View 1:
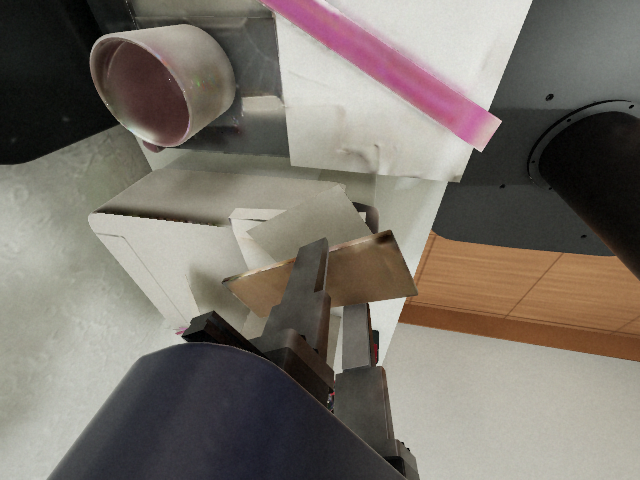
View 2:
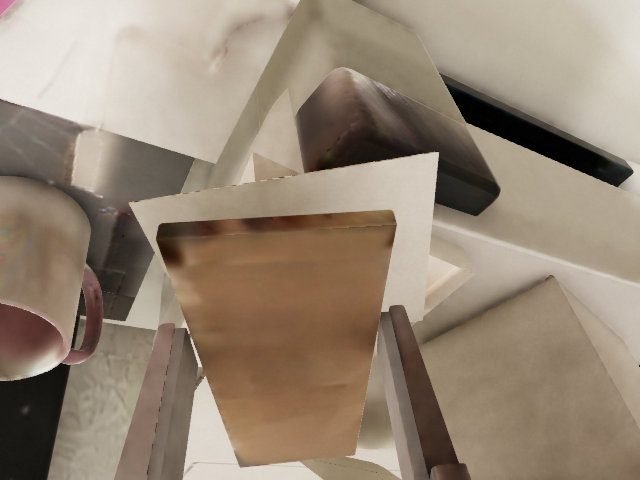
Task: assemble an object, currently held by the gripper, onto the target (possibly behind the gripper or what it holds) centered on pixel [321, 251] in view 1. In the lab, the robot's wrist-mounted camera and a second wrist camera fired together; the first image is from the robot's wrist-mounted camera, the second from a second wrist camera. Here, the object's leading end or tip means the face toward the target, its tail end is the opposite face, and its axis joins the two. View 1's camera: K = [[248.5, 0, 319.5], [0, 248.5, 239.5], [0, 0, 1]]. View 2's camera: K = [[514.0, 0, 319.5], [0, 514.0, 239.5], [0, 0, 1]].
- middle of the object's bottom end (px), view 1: (310, 282)
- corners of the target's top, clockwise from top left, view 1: (245, 231), (338, 183), (398, 272), (310, 295)
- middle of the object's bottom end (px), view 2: (292, 368)
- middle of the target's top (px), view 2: (303, 273)
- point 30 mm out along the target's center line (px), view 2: (313, 339)
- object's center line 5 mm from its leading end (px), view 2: (292, 382)
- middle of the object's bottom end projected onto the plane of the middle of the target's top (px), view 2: (281, 266)
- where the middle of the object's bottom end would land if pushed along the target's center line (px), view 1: (321, 243)
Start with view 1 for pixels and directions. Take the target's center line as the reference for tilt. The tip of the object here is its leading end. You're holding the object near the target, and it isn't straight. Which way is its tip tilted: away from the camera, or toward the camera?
away
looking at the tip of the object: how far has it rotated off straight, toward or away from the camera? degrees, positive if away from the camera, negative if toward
+3°
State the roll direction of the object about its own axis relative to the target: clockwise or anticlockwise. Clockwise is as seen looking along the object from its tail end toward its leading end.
clockwise
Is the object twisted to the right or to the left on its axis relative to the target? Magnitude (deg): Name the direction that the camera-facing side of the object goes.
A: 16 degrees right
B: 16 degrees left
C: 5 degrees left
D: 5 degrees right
D
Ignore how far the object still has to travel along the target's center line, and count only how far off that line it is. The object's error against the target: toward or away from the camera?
Toward
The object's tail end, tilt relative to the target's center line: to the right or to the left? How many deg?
1 degree left
